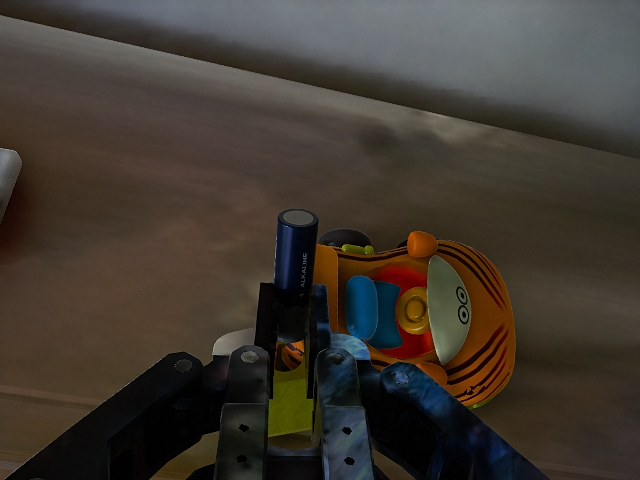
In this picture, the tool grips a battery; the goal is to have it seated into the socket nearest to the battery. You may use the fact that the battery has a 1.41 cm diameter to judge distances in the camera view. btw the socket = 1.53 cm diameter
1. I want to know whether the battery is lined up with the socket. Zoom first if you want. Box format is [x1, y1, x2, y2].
[170, 130, 450, 410]
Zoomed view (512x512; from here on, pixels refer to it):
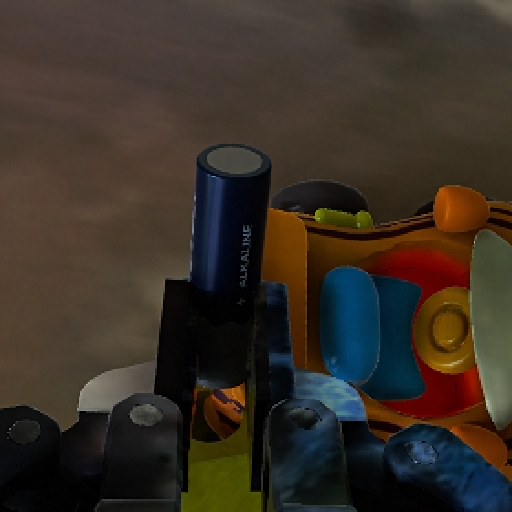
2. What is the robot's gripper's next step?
Tilt the battery's back end 8° toward the camera, pivoting on its leading end. Shift the battery 1.5 mm left and 10.4 mm away from the camera. Then guide it straight in.
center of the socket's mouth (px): (209, 415)
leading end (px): (218, 372)
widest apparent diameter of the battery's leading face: 67 px
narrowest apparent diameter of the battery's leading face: 43 px
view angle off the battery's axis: 51°
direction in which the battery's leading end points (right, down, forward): [-0.09, 0.86, 0.50]
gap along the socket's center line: 25.8 mm
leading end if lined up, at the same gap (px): (212, 336)
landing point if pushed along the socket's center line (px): (213, 451)
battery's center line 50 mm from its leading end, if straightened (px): (227, 182)
